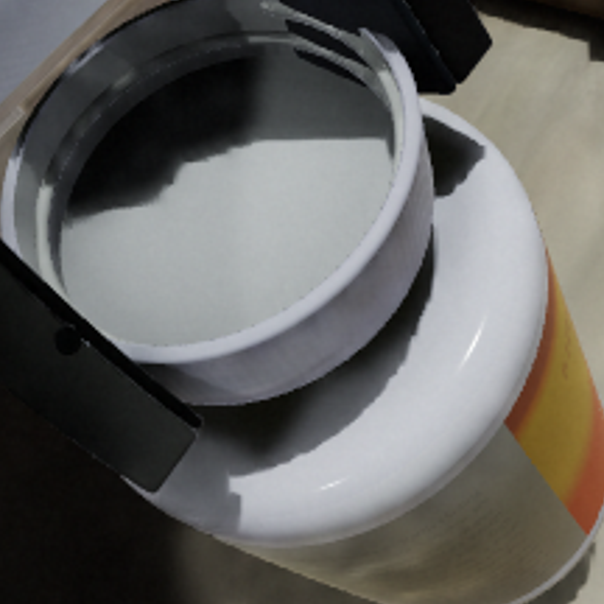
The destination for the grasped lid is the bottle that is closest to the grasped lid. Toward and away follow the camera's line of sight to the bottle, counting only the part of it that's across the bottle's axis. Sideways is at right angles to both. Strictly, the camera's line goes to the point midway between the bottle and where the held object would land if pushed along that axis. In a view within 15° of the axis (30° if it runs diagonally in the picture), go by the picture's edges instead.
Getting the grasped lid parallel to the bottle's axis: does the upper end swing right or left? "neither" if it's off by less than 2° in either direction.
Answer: left

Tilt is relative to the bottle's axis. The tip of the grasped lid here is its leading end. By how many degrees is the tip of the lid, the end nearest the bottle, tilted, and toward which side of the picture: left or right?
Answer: 4° to the left

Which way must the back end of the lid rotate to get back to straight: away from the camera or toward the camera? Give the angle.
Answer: Away from the camera, 9°

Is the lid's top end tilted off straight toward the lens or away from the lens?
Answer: Toward the lens, 9 degrees.

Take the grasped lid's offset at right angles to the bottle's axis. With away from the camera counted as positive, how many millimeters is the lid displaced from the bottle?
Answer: 1.0 mm

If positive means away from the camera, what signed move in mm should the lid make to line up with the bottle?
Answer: -1.0 mm

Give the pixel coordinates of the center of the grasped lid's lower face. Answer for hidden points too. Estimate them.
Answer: (235, 212)

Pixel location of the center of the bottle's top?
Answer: (268, 264)

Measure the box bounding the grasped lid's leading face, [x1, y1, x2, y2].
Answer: [62, 60, 434, 406]

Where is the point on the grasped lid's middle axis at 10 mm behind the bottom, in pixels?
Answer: (198, 151)

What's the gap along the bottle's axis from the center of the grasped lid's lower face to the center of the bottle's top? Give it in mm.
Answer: 7.7 mm

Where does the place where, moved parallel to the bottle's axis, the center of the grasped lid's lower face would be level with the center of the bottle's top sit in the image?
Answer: (269, 255)

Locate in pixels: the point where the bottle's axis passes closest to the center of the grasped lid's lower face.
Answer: (234, 222)

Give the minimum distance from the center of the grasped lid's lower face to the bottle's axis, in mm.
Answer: 1.2 mm
